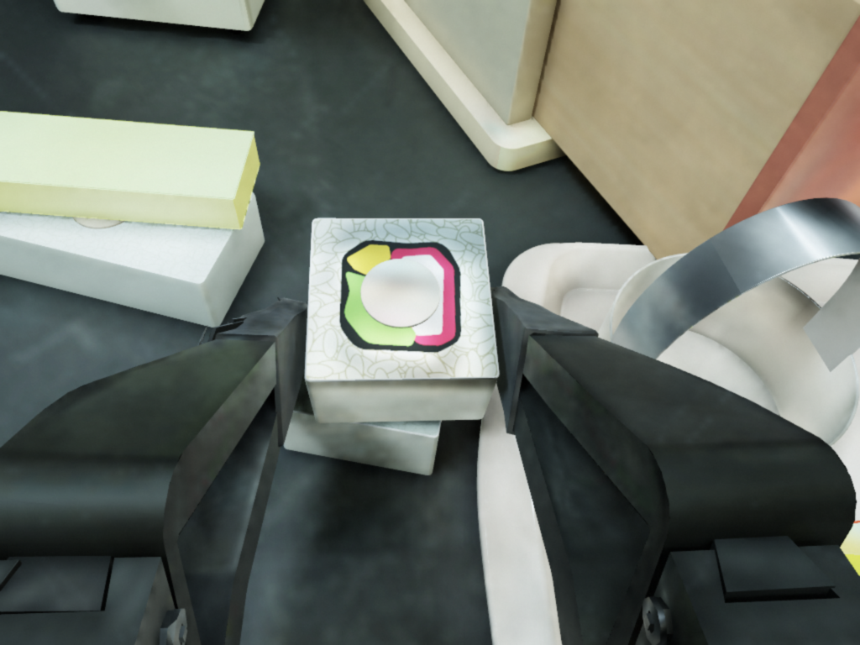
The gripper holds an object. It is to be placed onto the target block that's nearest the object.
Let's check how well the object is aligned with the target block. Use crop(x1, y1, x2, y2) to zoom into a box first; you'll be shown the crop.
crop(200, 170, 630, 600)
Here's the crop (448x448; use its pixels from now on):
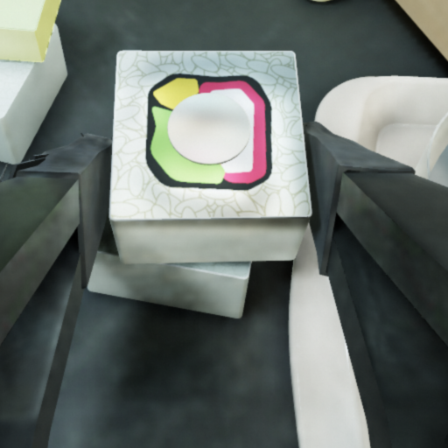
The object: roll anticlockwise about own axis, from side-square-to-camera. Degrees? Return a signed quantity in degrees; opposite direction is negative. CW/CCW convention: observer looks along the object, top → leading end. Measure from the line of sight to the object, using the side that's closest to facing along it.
3
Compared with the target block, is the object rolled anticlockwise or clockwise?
anticlockwise
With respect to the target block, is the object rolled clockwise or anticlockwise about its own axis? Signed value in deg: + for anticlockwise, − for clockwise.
13
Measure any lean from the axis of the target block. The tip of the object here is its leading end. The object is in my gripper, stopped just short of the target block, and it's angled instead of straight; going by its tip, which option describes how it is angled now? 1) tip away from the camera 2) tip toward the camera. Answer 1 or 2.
1
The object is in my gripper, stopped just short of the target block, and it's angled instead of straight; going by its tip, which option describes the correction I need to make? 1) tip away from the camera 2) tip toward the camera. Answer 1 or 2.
2
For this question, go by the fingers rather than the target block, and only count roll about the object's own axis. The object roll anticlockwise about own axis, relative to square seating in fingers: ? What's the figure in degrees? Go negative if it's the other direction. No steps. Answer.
1
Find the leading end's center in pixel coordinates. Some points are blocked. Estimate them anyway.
x=206, y=182
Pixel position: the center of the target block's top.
x=179, y=190
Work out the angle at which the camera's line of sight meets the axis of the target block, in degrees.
32
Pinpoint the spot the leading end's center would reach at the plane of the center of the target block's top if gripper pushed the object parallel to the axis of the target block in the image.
x=206, y=191
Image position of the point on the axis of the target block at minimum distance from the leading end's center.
x=179, y=181
